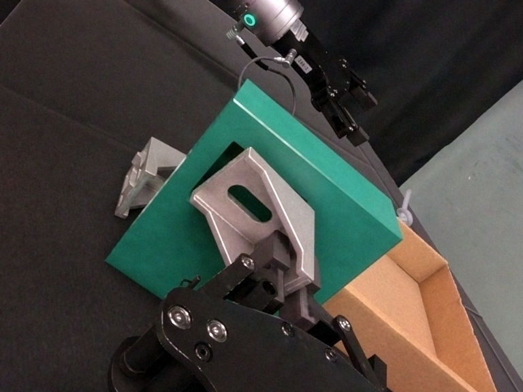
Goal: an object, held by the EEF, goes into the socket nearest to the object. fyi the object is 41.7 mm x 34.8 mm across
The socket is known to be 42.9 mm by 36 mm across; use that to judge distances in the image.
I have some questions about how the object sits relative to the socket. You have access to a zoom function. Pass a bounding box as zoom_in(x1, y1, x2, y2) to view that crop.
zoom_in(150, 100, 390, 340)
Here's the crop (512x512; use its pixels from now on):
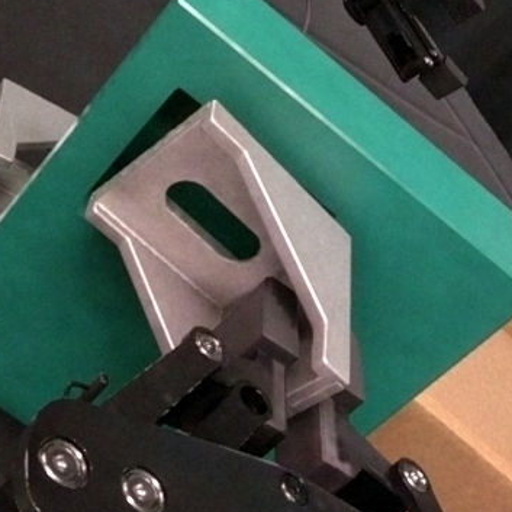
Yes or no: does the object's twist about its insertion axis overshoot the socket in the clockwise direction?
Yes
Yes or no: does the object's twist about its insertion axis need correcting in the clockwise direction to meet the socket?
No
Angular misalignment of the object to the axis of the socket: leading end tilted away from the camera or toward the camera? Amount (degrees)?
toward, 9°
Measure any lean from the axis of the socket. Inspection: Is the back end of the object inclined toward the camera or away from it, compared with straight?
The back end is inclined 9° away from the camera.
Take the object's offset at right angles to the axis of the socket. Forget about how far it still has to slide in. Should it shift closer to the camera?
No
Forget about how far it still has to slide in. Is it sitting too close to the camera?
Yes
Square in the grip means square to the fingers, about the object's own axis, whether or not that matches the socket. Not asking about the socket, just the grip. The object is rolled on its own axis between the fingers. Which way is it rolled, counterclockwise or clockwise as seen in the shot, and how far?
Clockwise, 8°
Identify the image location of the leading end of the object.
(224, 210)
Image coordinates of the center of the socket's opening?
(207, 215)
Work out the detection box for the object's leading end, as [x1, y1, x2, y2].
[145, 140, 299, 275]
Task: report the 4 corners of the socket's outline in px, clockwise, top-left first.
(177, 85), (346, 221), (233, 329), (72, 210)
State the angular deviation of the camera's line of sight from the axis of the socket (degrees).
29°
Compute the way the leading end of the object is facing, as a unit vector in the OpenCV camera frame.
[0.12, -0.59, 0.80]
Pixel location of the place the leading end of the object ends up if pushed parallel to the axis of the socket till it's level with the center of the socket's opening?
(226, 203)
